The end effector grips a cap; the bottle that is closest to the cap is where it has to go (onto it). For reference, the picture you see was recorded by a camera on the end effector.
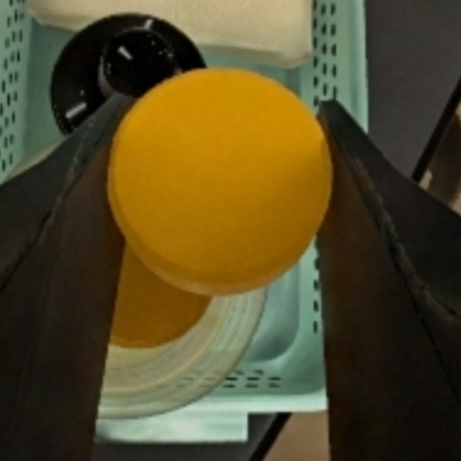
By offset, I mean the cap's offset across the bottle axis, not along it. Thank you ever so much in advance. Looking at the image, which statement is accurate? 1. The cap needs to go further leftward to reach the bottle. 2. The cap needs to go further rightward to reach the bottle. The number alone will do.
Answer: 1
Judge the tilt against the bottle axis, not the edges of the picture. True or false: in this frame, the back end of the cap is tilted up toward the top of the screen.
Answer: True
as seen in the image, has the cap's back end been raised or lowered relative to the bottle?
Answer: it's been raised.
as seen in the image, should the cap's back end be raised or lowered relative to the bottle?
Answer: it should be lowered.
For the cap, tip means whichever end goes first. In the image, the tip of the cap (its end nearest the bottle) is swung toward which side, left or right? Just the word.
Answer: right
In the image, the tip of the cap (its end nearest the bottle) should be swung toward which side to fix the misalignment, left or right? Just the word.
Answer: left
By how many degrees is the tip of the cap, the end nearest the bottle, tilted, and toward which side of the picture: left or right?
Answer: 10° to the right
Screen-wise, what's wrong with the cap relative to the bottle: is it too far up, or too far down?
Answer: It's too far up on the screen.
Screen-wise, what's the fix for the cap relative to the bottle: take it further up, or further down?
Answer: Take it further down on the screen.
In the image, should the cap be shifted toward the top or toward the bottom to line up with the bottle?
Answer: Toward the bottom
